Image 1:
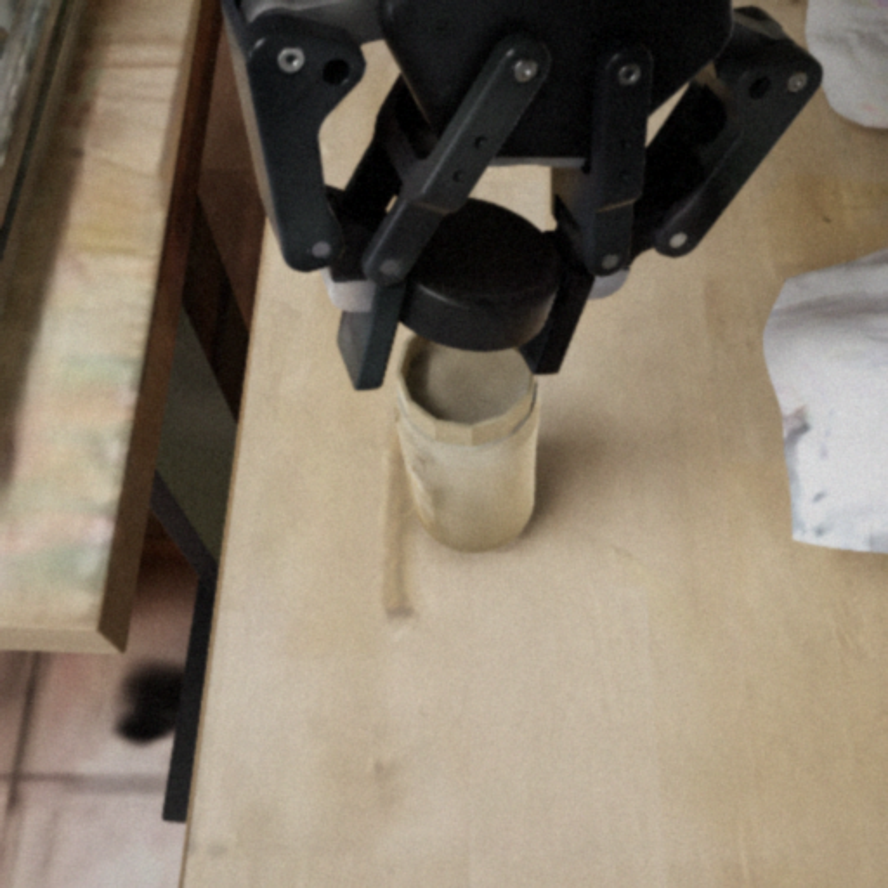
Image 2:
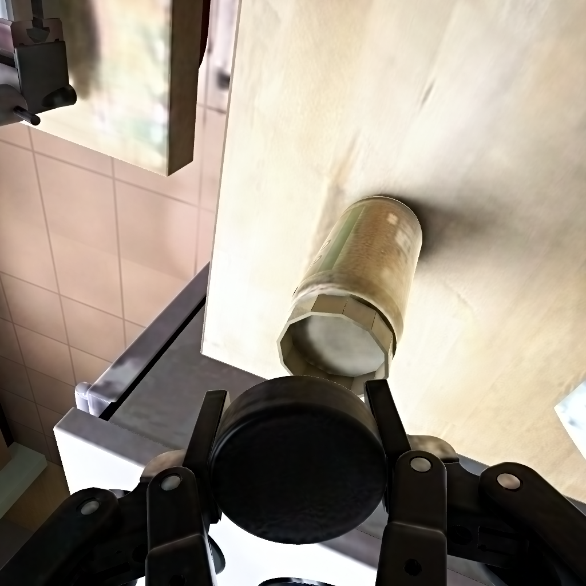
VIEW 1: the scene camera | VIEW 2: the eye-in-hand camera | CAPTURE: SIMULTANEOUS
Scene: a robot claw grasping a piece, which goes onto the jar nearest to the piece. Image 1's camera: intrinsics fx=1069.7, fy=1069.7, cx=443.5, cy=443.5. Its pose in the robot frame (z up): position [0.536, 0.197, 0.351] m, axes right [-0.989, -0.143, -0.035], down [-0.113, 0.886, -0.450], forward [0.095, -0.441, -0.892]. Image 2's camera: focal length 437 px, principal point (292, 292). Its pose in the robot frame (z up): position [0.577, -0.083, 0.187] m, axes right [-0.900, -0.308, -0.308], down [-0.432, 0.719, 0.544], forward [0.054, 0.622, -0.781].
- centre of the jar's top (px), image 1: (466, 367)
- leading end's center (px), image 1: (461, 292)
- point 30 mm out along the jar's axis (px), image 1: (464, 312)
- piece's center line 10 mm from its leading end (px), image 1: (469, 263)
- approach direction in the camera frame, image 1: [0.03, 0.45, 0.89]
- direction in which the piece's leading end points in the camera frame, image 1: [-0.21, 0.69, 0.70]
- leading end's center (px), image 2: (297, 443)
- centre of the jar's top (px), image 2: (330, 358)
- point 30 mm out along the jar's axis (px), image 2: (308, 421)
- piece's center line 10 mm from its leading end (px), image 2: (298, 468)
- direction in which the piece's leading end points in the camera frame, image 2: [0.01, -0.35, 0.94]
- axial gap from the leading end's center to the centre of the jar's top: 39.1 mm
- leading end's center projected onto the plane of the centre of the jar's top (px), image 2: (329, 357)
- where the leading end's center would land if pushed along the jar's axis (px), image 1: (464, 366)

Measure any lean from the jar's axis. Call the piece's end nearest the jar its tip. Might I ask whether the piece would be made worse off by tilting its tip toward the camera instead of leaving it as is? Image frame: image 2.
No

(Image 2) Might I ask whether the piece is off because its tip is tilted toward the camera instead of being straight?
No

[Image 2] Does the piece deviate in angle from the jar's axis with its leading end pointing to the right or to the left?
left

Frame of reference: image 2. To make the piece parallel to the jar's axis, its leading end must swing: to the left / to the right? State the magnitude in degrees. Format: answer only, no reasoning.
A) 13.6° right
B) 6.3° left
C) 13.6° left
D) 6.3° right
A

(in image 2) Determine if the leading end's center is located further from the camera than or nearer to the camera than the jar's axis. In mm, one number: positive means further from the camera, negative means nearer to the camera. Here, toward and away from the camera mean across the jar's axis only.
-0.3

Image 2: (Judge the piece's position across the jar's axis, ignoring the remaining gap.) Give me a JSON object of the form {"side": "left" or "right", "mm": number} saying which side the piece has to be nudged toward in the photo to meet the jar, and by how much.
{"side": "right", "mm": 0.6}

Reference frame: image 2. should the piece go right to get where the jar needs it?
yes

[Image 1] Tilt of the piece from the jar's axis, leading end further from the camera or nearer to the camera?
nearer

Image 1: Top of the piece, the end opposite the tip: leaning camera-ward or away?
Away
